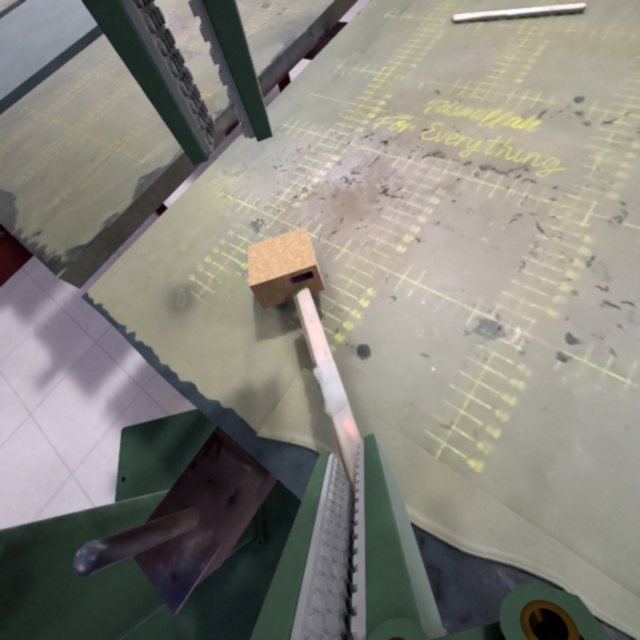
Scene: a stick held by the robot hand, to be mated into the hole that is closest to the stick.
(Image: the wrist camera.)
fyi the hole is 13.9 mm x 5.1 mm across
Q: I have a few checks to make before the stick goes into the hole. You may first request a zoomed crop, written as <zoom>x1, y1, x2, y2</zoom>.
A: <zoom>250, 260, 350, 360</zoom>
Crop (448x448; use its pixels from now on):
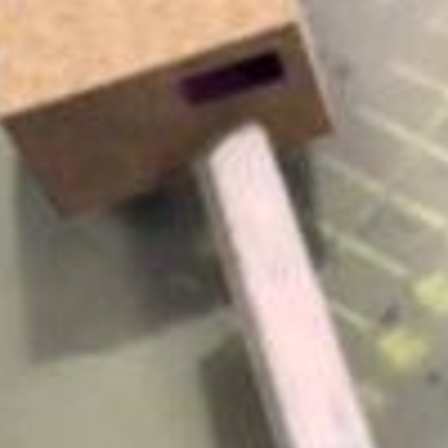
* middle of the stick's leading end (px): (224, 133)
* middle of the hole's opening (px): (232, 79)
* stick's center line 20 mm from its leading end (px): (259, 242)
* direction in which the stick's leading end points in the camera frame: [-0.27, -0.77, 0.58]
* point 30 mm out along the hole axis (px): (265, 236)
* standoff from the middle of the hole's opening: 0.5 cm
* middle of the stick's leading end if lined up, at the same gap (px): (238, 103)
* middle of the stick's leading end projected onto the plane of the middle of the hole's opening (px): (220, 108)
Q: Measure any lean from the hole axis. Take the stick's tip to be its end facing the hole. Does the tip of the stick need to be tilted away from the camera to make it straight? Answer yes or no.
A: yes
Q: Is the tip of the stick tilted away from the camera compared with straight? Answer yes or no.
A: no
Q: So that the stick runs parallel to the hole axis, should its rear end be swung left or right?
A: left
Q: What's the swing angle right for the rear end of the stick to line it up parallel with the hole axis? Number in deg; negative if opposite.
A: -5
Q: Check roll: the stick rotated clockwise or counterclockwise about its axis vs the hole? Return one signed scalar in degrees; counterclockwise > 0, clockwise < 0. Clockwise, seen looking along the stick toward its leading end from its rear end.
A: 14
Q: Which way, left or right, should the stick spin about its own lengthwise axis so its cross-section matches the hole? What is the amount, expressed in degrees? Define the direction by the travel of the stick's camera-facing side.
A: 14° right
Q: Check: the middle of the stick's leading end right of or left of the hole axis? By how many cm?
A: 0.3 cm left
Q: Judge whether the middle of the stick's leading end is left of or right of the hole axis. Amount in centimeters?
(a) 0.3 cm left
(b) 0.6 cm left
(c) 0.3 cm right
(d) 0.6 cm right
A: a
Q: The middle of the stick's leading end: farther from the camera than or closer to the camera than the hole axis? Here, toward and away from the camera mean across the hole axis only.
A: farther
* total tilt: 6°
